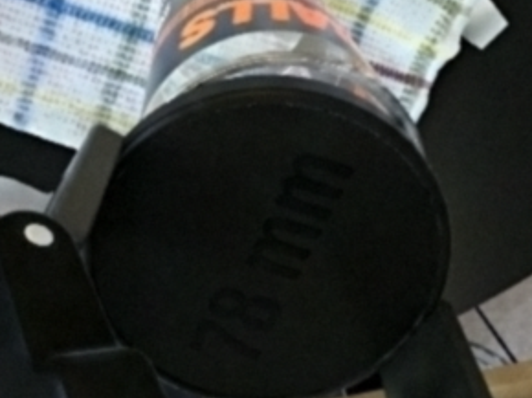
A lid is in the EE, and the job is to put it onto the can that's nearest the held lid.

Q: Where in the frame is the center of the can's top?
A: (279, 196)
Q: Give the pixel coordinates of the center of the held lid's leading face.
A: (266, 240)
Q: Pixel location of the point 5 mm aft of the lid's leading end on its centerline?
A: (267, 253)
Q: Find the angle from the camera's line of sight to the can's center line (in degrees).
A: 34 degrees
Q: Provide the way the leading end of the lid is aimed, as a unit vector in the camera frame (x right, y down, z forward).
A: [-0.03, -0.34, 0.94]
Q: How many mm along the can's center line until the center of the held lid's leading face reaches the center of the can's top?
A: 15.9 mm
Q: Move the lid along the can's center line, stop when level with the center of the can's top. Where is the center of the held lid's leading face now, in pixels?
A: (259, 200)
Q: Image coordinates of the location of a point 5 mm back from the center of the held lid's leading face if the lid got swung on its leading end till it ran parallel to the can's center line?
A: (268, 254)
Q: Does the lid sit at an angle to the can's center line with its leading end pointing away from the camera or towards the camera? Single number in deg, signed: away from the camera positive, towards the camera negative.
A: 4
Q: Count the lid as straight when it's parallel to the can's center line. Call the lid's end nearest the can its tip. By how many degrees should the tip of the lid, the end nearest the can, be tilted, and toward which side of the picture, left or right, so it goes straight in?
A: 3° to the left
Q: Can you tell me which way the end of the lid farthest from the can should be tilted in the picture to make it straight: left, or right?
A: Right
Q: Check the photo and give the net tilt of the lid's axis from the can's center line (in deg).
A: 5 degrees
